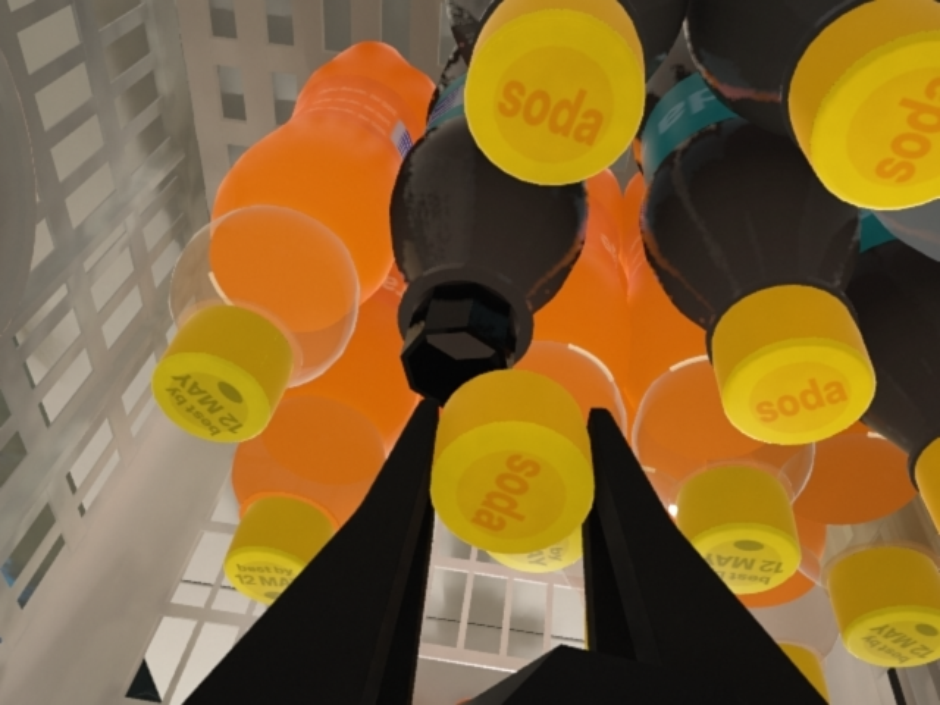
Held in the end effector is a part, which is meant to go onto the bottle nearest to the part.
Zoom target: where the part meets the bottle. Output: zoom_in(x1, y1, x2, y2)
zoom_in(320, 240, 690, 610)
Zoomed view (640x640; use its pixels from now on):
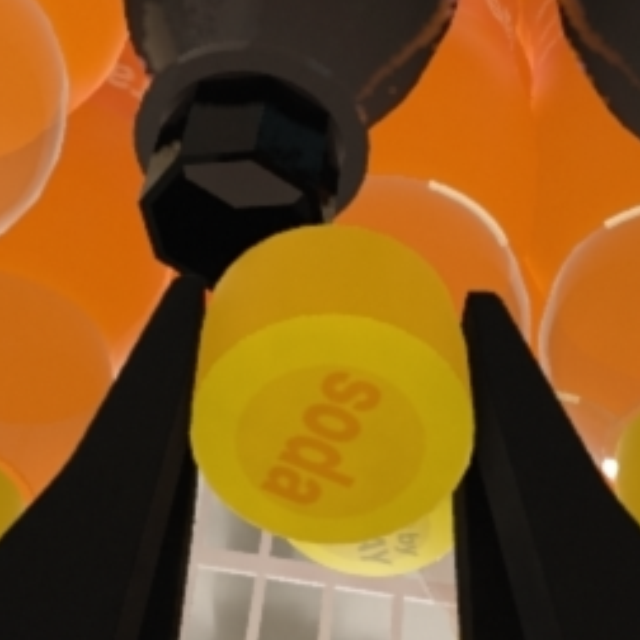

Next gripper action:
Tilt the part's rear end 3° left and 13° away from the camera, pivoting on its leading end. Shift the part 12.9 mm left. Then slide it straight on.
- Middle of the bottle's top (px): (233, 226)
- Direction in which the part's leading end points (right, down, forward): [0.04, -0.45, 0.89]
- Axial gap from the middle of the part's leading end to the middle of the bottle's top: 15.2 mm
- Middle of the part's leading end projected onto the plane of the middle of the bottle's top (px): (341, 245)
